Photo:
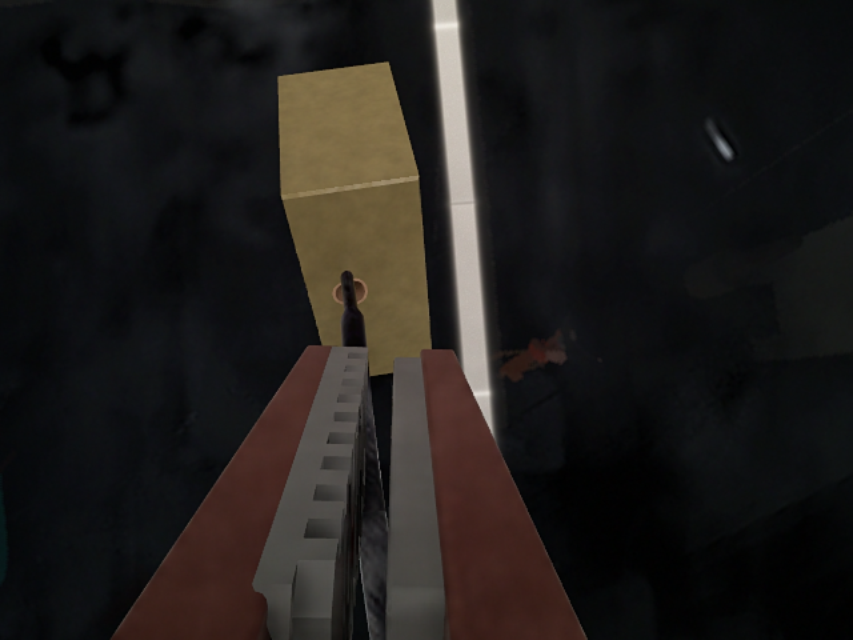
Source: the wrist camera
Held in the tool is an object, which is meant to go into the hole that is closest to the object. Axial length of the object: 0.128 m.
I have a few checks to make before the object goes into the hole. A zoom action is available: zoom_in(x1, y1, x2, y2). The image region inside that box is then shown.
zoom_in(240, 210, 410, 380)
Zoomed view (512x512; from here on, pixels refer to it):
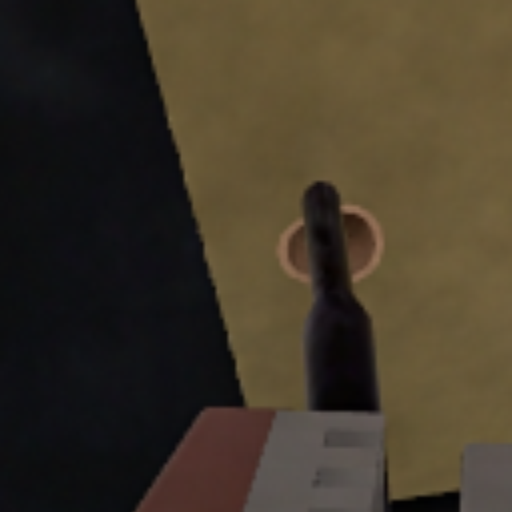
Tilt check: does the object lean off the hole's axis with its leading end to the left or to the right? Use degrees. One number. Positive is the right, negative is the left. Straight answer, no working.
-1
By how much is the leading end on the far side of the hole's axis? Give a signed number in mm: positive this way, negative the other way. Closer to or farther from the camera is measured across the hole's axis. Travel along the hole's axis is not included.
-6
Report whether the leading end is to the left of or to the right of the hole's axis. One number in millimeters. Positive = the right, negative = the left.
0
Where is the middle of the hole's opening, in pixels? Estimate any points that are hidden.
[333, 246]
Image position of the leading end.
[320, 199]
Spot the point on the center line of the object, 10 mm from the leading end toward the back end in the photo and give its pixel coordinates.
[338, 332]
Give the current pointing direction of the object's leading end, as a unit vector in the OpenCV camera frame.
[-0.18, -0.71, 0.69]
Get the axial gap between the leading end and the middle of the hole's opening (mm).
3 mm
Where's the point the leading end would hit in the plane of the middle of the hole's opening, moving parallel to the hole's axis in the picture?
[316, 167]
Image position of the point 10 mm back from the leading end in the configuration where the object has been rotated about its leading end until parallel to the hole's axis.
[336, 337]
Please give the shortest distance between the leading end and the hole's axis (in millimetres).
6 mm
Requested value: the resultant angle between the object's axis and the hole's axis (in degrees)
2°
